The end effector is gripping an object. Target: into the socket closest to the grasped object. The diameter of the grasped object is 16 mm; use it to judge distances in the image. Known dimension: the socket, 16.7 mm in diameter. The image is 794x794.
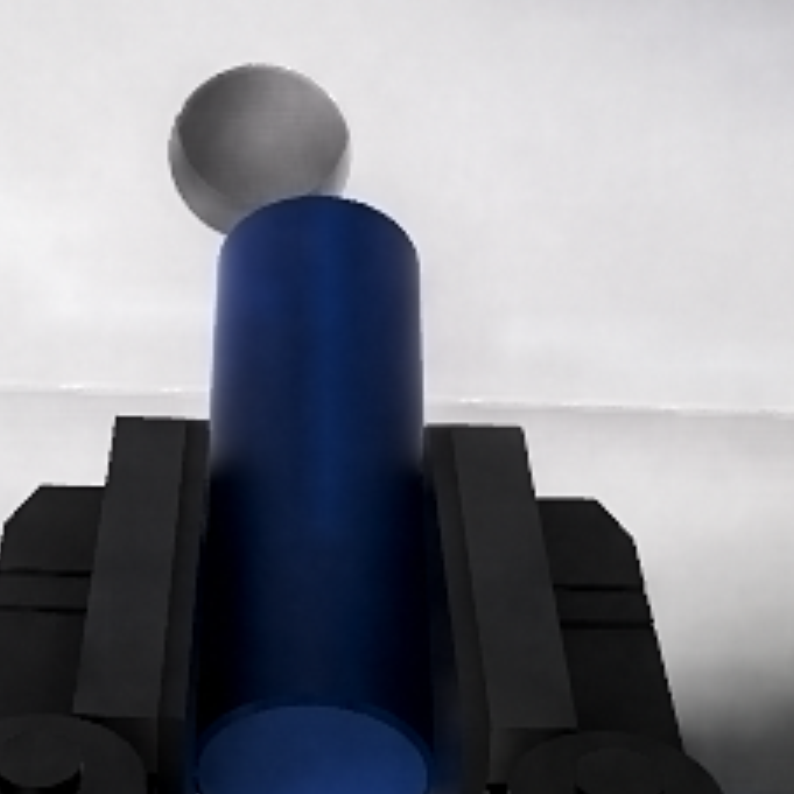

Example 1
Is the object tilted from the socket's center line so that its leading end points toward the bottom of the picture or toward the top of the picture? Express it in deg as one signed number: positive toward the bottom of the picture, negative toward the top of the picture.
-27
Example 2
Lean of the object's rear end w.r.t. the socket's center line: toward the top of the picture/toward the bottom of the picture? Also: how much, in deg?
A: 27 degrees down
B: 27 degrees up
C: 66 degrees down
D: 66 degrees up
A
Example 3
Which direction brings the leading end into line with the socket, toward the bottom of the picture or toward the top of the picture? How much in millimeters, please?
0 mm
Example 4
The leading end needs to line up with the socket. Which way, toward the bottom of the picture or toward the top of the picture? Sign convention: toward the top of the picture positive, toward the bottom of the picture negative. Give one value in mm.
0
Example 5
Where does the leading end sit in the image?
(318, 267)
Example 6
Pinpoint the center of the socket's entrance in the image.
(260, 153)
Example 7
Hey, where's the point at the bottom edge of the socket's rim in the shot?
(259, 241)
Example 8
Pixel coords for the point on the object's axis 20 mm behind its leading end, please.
(315, 452)
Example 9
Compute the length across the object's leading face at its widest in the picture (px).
202
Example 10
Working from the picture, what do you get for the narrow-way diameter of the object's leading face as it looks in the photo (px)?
148
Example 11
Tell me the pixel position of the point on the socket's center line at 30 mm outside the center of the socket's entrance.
(250, 237)
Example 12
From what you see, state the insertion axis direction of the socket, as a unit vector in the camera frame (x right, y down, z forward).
[0.07, -0.23, 0.97]
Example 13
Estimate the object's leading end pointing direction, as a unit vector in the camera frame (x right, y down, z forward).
[0.06, -0.65, 0.76]
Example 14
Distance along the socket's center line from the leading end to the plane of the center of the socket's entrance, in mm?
Unclear from nearly end-on: about 27 to 53 mm. A look from the side would settle it.
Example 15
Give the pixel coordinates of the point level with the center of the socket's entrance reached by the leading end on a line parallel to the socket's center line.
(319, 159)
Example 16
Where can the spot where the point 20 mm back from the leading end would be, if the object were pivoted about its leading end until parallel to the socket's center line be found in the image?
(317, 342)
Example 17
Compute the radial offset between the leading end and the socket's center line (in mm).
6
